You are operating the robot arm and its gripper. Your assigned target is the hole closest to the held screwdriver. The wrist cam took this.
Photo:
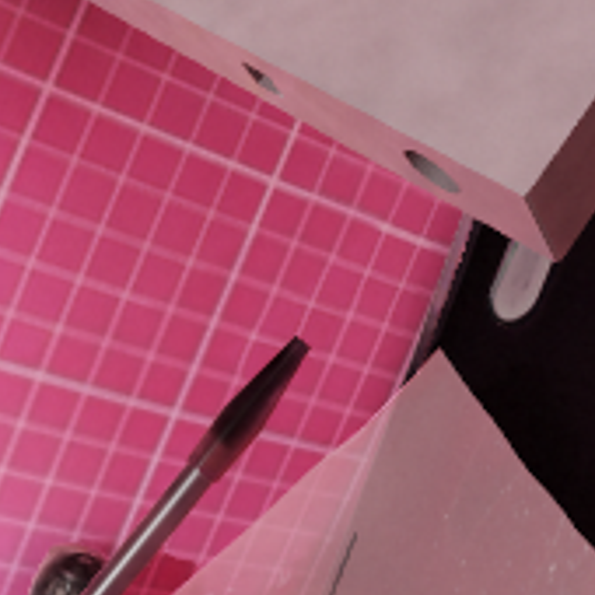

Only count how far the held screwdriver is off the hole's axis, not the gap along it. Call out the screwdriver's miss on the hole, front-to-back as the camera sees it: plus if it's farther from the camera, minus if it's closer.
-3 mm

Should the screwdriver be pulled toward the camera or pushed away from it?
pushed

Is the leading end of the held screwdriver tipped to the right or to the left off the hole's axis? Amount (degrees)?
left, 1°
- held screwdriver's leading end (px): [303, 341]
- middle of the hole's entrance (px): [432, 172]
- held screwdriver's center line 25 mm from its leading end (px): [151, 534]
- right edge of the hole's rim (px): [460, 193]
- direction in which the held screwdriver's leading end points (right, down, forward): [0.60, -0.76, 0.23]
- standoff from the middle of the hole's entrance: 2.3 cm
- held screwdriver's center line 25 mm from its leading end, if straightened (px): [149, 533]
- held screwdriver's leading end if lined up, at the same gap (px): [301, 341]
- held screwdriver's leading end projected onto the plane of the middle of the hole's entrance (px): [436, 167]
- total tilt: 1°
